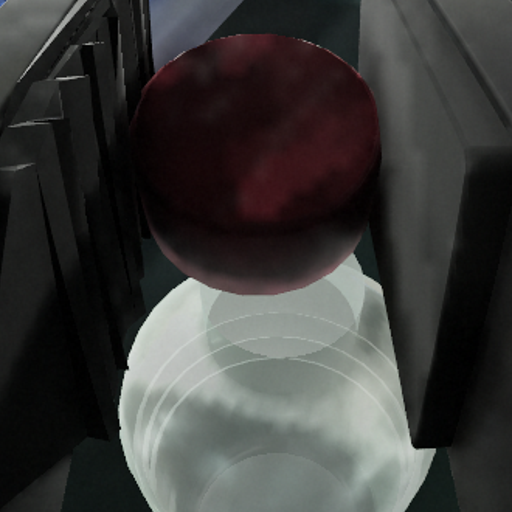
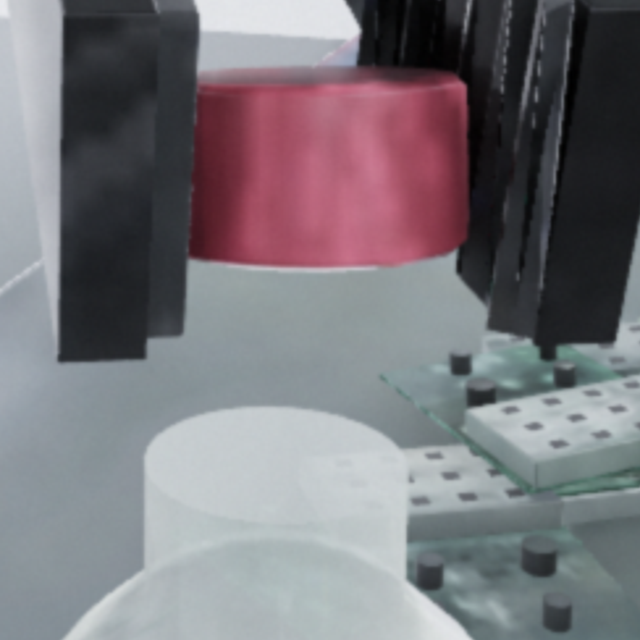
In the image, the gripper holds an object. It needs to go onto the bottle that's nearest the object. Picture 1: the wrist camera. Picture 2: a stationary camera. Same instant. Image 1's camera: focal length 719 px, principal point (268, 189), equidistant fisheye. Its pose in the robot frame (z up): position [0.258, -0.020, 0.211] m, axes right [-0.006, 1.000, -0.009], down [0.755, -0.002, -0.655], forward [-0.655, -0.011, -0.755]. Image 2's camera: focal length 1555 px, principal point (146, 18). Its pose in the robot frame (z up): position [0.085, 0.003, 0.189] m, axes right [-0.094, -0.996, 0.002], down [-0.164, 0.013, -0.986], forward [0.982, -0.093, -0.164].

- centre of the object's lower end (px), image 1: (258, 196)
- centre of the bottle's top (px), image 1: (282, 283)
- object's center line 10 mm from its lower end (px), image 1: (256, 143)
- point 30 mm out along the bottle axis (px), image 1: (284, 118)
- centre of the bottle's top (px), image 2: (275, 459)
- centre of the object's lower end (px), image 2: (311, 244)
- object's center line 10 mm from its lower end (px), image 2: (310, 123)
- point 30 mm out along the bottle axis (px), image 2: (281, 109)
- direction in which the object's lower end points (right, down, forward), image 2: [0.02, 1.00, 0.03]
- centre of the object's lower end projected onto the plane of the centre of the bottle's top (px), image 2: (307, 455)
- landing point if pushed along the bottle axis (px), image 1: (260, 286)

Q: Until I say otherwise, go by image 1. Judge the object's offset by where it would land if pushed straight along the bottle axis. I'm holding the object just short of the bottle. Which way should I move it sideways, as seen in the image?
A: Right.

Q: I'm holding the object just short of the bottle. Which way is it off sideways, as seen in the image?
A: Left.

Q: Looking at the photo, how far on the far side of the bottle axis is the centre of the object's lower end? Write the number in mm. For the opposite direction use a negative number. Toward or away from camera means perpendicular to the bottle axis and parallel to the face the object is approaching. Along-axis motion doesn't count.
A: -0.5

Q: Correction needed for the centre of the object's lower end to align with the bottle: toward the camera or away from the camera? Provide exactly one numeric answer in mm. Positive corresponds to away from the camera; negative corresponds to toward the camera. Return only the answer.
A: +0.5

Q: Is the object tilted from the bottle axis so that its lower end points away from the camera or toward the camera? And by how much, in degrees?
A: away, 8.1°

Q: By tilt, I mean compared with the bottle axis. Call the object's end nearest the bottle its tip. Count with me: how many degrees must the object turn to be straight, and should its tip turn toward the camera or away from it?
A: 8.1 degrees, toward the camera.

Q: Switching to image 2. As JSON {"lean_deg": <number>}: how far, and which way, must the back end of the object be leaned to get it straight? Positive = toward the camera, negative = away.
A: {"lean_deg": 7.9}

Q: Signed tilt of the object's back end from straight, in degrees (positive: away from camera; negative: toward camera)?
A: +7.9°
